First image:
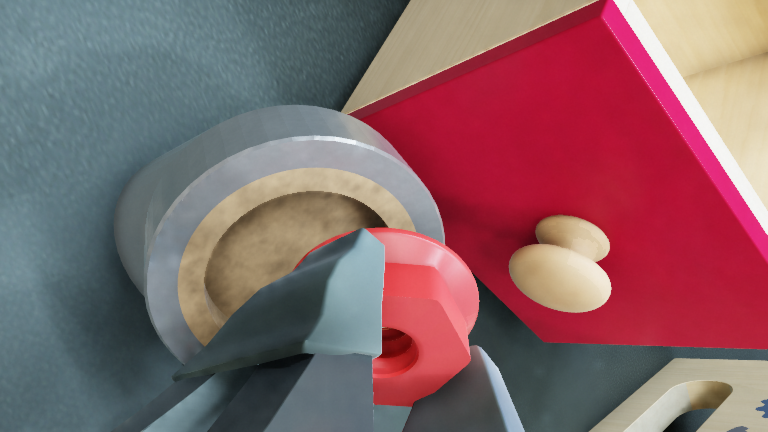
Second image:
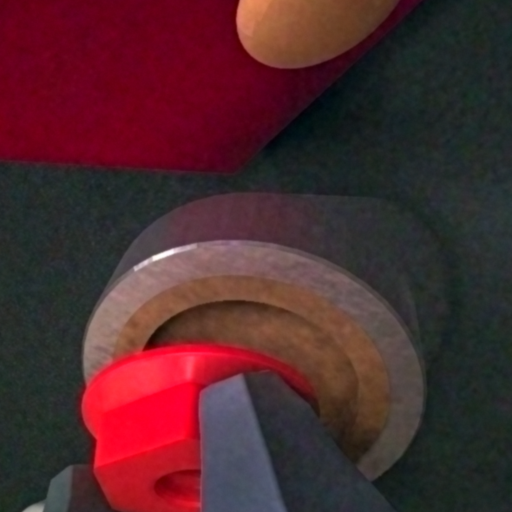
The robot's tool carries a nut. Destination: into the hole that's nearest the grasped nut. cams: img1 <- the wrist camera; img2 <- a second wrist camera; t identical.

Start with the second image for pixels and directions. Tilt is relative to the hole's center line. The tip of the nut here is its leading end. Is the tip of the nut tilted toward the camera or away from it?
toward
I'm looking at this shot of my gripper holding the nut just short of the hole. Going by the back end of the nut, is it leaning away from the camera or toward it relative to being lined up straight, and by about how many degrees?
Away from the camera, 15°
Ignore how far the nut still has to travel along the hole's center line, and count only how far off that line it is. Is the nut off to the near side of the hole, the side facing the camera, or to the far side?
near
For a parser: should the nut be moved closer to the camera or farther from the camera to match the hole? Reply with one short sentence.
It should be moved farther from the camera.
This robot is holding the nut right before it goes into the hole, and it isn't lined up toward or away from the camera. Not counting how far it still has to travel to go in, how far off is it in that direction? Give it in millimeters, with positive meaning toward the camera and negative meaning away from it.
+9.8 mm
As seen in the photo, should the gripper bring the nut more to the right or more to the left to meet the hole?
It should bring it more to the right.
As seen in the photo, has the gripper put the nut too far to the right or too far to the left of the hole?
It has put it too far to the left.
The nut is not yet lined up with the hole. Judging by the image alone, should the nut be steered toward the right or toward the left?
Toward the right
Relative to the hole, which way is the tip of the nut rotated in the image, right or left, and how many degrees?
Left, 12 degrees
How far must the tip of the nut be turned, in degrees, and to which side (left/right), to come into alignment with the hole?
12 degrees, right
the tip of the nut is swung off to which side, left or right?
left
